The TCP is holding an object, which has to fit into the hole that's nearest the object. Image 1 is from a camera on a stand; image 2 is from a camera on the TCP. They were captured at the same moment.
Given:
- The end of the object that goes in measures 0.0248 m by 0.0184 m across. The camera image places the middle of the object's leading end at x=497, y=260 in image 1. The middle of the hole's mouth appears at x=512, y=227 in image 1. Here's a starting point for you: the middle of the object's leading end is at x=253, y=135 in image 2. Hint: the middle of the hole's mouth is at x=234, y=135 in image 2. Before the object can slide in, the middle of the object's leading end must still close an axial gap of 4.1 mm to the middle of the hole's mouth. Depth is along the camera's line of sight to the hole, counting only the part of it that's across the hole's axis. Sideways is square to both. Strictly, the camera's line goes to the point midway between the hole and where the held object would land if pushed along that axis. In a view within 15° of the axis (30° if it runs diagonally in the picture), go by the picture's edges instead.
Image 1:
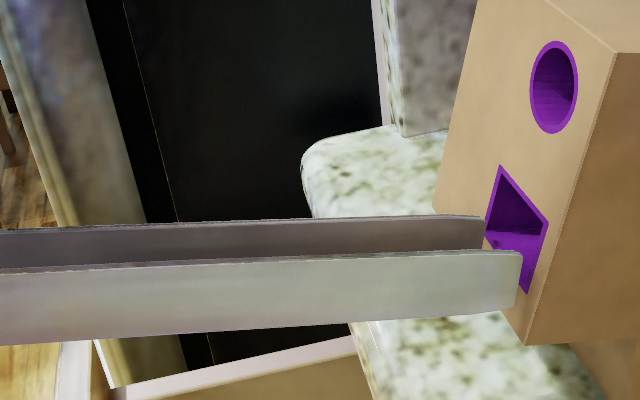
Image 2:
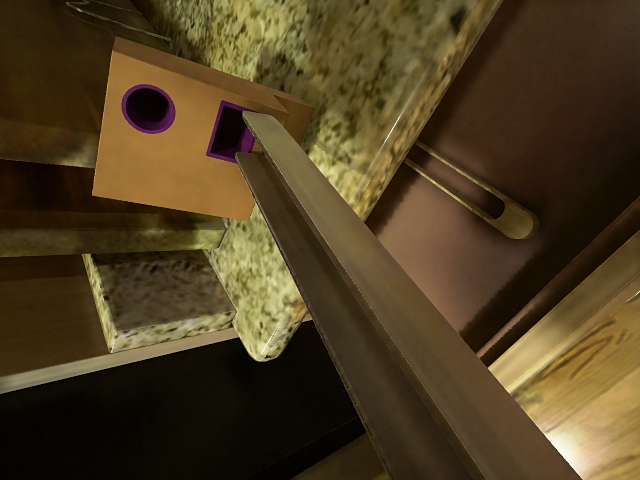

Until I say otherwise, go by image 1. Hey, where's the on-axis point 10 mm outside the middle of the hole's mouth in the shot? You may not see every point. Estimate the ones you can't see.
x=479, y=228
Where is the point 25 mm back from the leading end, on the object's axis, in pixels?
x=412, y=264
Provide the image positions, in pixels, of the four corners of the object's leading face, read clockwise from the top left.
x=483, y=215, x=524, y=254, x=513, y=309, x=474, y=266
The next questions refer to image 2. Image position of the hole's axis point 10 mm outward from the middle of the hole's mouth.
x=238, y=142
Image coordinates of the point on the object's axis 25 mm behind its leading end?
x=265, y=154
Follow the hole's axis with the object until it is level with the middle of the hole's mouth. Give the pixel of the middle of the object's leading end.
x=251, y=132
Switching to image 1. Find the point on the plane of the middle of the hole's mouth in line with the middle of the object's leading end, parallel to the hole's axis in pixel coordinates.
x=511, y=260
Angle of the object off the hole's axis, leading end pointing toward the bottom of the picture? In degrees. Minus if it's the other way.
-0.3
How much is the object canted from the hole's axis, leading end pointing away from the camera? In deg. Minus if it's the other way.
0.2
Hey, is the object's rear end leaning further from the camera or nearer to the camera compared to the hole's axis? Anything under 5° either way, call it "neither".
neither
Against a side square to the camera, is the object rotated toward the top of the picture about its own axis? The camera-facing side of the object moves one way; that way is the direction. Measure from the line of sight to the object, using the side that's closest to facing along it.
No
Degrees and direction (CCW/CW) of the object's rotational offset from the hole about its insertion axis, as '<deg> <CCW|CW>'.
8.5 CCW
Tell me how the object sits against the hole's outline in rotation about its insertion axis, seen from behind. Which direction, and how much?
Counterclockwise, 8.5 degrees
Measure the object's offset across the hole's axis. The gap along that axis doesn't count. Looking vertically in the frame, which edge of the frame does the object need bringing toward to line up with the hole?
The top edge
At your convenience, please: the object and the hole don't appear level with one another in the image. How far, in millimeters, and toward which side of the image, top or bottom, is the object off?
Toward the bottom, 8.9 mm
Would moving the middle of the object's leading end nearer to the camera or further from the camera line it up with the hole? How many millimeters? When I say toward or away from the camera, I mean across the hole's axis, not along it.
Nearer, 1.7 mm
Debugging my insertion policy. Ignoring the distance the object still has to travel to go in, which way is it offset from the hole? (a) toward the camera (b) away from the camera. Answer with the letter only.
b
